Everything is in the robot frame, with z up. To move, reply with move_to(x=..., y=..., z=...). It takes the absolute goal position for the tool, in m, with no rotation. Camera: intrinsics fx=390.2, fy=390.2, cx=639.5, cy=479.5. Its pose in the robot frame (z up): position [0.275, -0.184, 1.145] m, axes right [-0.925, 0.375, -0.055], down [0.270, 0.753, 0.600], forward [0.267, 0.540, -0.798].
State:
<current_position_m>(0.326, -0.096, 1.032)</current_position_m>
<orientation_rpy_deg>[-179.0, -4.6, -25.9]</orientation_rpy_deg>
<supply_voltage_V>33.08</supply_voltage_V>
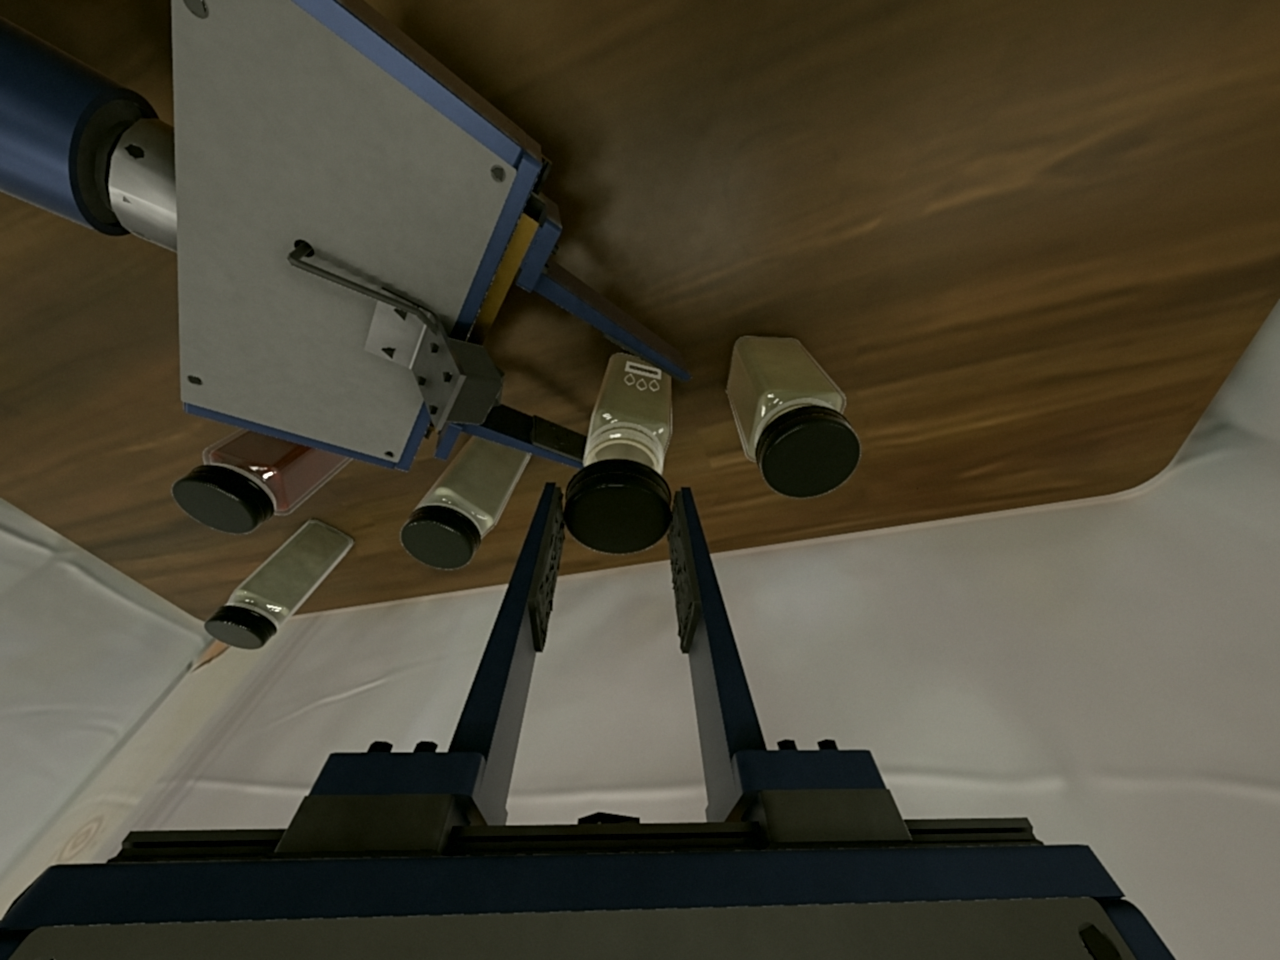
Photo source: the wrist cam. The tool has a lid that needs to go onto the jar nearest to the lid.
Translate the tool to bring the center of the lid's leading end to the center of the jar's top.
move_to(x=0.331, y=-0.088, z=1.002)
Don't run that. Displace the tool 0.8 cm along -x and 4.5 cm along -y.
move_to(x=0.318, y=-0.141, z=1.032)
